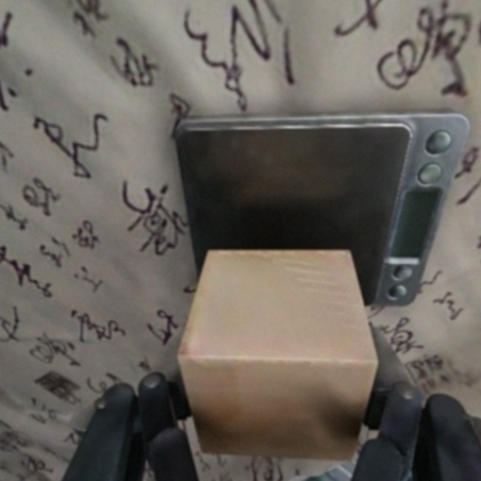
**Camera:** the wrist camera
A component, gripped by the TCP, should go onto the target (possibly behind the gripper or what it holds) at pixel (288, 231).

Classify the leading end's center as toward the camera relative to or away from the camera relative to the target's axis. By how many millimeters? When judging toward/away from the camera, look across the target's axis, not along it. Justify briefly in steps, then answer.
Leading end at (277, 302), target at (288, 231)
Gap along the axis ≈ 31.7 mm
Pushed straight on, it lands at (279, 263)
Its miss has a component of 31.7 px away from the camera
Scale that way ≈ 1.62 px/mm
Offset = 31.7 / 1.62 = 19.6 mm
Answer: Away, 19.6 mm
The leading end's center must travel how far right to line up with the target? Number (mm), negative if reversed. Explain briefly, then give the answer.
Leading end at (277, 302), target at (288, 231)
Gap along the axis ≈ 31.7 mm
Pushed straight on, it lands at (279, 263)
Its miss has a component of 8.4 px left
Scale that way ≈ 1.94 px/mm
Offset = 8.4 / 1.94 = 4.3 mm
Answer: 4.3
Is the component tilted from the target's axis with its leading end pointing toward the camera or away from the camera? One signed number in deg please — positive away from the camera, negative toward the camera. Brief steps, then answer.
Leading end at (277, 302)
50 mm back along its center line: (275, 393)
If it were straight, that would be at (274, 393)
The difference has a component of 0.9 px toward the camera
At about 1.63 px/mm, that's 0.9 / 1.63 = 0.6 mm
Its rear end leans asin(0.6 / 50) = 1° that way, so its leading end points away from the camera
Answer: 1
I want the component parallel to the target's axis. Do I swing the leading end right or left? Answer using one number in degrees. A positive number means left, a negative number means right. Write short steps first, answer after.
Leading end at (277, 302)
50 mm back along its center line: (275, 393)
If it were straight, that would be at (274, 393)
The difference has a component of 1.1 px right
At about 2.76 px/mm, that's 1.1 / 2.76 = 0.4 mm
Its rear end leans asin(0.4 / 50) = 0° that way
Answer: 0
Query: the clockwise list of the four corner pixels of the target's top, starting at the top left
(172, 128), (417, 122), (374, 308), (202, 304)
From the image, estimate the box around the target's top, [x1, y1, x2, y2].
[172, 122, 417, 308]
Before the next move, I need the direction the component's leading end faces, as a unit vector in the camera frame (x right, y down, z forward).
[0.08, -0.62, 0.78]
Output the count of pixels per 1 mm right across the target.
2.0
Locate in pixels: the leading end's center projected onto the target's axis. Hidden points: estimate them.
(288, 269)
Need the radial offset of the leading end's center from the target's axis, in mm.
20.0 mm
